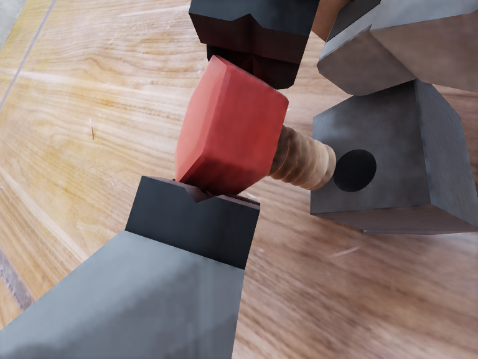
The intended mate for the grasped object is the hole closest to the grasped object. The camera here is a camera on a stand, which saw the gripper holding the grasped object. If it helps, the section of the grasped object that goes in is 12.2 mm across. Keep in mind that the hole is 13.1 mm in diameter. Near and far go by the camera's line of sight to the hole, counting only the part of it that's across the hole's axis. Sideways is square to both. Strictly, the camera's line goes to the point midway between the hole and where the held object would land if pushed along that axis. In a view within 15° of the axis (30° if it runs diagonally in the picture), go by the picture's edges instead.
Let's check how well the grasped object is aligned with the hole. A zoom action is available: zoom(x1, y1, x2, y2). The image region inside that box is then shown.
zoom(190, 90, 440, 340)
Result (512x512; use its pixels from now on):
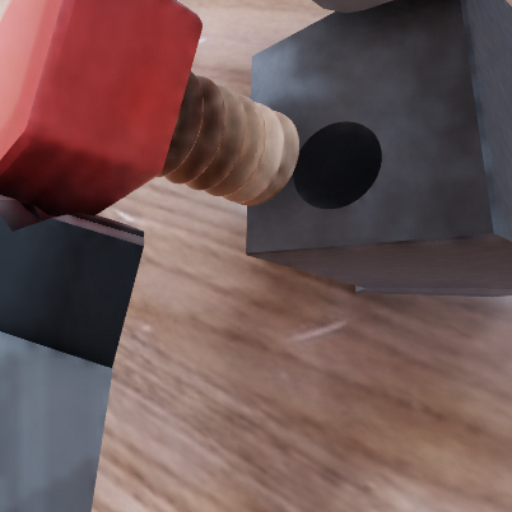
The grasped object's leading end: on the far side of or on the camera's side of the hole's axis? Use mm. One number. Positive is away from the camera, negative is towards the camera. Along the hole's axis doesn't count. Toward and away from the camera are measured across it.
-1.9
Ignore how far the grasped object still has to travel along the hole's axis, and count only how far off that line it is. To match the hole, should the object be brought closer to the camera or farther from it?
Farther
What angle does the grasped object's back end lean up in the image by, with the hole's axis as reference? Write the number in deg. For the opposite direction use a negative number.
-2
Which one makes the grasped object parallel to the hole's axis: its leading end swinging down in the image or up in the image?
Down
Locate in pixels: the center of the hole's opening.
(333, 165)
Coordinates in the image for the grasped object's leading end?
(261, 160)
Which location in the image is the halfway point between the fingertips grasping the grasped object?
(97, 100)
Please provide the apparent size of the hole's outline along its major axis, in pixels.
97 px
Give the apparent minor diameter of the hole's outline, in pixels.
78 px
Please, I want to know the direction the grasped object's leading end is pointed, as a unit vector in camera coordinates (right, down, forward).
[0.85, 0.25, 0.46]
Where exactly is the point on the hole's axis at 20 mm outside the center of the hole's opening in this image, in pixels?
(236, 118)
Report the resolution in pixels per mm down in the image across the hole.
7.2
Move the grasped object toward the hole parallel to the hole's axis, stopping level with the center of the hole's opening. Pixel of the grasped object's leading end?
(331, 190)
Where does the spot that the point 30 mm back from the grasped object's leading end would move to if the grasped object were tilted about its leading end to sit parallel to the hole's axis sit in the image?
(47, 66)
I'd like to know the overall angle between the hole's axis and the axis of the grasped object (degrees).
2°
